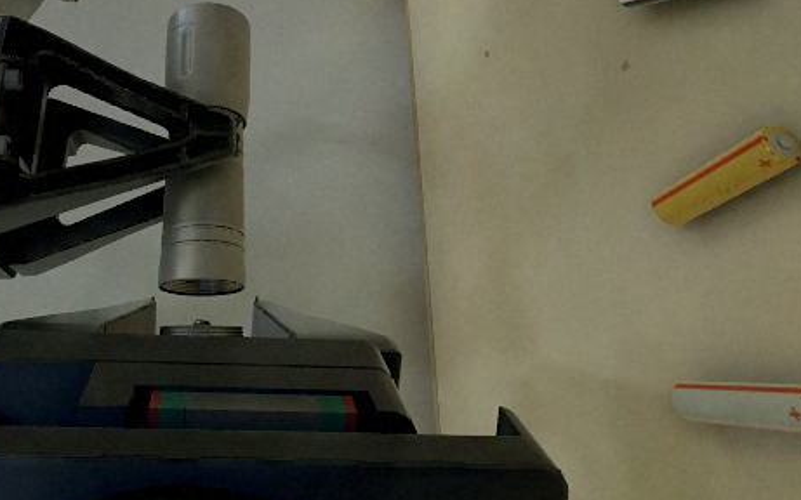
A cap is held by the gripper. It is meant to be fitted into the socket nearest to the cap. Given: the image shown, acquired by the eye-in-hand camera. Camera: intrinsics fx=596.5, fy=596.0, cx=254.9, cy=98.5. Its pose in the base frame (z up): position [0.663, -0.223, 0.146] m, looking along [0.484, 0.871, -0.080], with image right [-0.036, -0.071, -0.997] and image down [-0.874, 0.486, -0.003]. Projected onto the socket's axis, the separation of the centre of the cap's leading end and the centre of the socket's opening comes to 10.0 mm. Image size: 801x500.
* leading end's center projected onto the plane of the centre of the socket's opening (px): (203, 283)
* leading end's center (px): (202, 319)
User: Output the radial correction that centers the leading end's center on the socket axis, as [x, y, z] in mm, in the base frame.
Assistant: [0.0, 6.9, 0.3]
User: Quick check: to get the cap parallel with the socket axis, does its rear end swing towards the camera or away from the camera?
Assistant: towards
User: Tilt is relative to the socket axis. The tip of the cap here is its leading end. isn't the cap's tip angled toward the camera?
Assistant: yes
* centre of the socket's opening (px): (202, 288)
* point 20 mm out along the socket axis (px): (200, 360)
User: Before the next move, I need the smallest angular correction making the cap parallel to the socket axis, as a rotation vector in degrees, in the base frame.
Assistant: [0, -1, 7]
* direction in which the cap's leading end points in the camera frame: [0.00, -0.93, 0.38]
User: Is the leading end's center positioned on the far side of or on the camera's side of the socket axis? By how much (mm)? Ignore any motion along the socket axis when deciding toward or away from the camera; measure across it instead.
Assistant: Unclear from this view: somewhere between 11.0 mm to the camera's side and 0.0 mm. A closer look or another angle would help.
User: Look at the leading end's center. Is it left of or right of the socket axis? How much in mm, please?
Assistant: right, 0.3 mm
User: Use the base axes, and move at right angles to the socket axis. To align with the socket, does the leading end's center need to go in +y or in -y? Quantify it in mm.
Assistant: Hard to tell from this view: probably between 0.0 mm and 11.0 mm +y. I'd look again from closer, or from another side.
